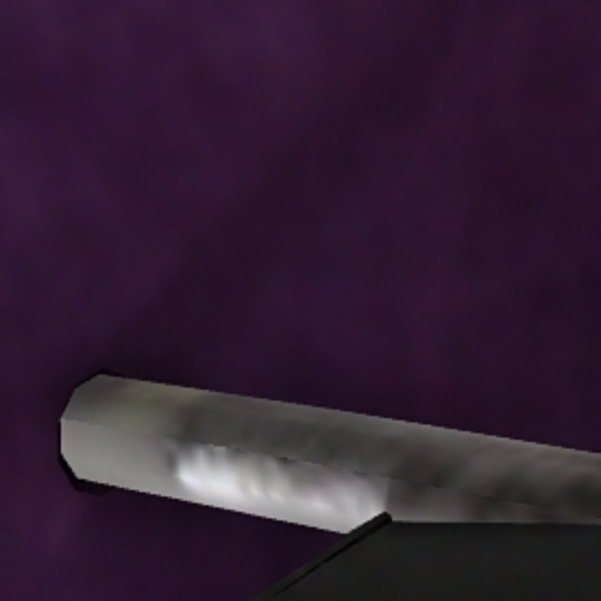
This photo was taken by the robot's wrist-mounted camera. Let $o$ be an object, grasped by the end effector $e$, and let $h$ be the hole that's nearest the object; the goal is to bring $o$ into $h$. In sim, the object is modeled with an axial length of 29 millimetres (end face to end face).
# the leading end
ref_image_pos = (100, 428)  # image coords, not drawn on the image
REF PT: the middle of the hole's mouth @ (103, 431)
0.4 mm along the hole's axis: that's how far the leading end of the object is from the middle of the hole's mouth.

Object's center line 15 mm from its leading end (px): (348, 477)
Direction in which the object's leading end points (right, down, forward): [-0.70, -0.07, 0.71]
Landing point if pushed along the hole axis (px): (93, 427)
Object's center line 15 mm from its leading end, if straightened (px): (363, 482)
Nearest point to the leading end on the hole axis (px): (110, 433)

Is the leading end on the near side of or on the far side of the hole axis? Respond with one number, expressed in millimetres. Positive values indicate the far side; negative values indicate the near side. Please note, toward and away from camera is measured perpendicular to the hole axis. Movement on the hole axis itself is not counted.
-0.7

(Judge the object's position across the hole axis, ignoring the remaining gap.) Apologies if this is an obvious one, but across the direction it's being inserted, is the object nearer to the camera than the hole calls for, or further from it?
nearer

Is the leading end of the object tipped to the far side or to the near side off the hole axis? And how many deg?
4° to the far side

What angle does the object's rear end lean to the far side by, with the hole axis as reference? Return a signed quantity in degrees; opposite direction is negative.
-4
